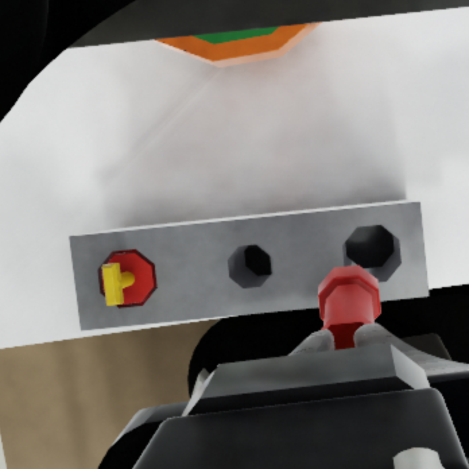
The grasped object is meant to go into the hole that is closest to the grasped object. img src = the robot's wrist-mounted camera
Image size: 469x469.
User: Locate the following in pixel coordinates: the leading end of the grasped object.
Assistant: [349, 292]
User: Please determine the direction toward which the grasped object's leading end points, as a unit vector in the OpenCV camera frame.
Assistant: [-0.02, -0.28, 0.96]
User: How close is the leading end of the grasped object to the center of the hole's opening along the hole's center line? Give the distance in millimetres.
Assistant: Hard to tell from nearly end-on: about 19 to 40 mm. A side view would help.
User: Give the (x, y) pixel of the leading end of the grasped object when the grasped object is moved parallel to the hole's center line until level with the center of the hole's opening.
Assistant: [350, 279]
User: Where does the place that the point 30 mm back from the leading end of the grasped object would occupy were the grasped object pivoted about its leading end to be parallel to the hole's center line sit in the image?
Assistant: [347, 313]
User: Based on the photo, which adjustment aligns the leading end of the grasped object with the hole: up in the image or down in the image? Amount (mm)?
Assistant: up, 9 mm
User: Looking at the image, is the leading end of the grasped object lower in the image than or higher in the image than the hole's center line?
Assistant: lower
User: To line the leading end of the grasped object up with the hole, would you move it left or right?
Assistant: right
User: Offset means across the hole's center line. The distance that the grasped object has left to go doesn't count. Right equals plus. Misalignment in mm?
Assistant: -8 mm
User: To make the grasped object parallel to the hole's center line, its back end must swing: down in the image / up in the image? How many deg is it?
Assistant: up, 13°
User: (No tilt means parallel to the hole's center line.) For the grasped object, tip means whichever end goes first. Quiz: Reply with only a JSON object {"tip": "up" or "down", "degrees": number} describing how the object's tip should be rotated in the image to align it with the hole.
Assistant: {"tip": "down", "degrees": 13}
